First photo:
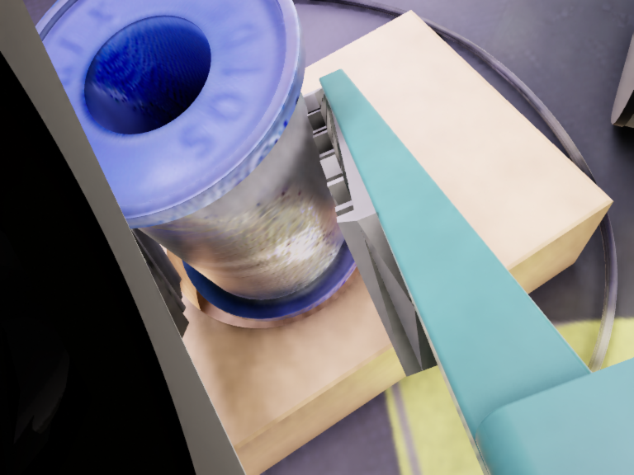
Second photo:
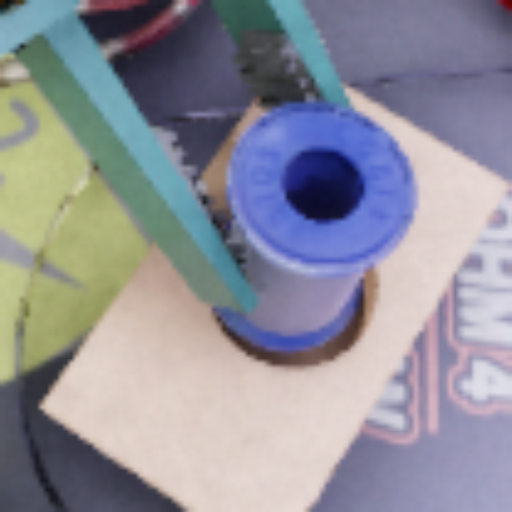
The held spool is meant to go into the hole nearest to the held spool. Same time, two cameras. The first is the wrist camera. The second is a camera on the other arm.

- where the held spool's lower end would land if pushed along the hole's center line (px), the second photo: (282,280)
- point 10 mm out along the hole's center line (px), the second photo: (295,274)
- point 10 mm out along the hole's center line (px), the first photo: (259,204)
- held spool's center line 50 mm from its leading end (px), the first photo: (153,80)
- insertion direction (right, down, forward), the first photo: [0.10, 0.46, 0.88]

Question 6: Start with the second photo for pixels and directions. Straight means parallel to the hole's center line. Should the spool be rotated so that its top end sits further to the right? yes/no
no

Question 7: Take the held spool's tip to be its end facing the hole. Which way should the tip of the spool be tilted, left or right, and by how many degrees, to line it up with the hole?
Right, 5 degrees
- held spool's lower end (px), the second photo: (283,276)
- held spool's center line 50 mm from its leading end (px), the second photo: (322,191)

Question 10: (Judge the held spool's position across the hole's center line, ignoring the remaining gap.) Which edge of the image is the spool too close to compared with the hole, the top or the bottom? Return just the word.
top

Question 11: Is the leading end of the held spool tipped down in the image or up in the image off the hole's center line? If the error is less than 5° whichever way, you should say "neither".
down

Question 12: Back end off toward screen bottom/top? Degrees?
Toward screen top, 9°
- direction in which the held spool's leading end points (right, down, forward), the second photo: [-0.09, 0.41, 0.91]
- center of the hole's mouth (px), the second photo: (292,283)
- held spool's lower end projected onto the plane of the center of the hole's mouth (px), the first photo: (277,235)
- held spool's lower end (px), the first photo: (274,225)
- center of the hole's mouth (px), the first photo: (268,228)

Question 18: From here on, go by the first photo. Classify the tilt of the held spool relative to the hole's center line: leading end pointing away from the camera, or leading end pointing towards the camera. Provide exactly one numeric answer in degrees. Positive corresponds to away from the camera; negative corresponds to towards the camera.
3

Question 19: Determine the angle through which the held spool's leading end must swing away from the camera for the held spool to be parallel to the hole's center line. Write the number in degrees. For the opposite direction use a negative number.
-3
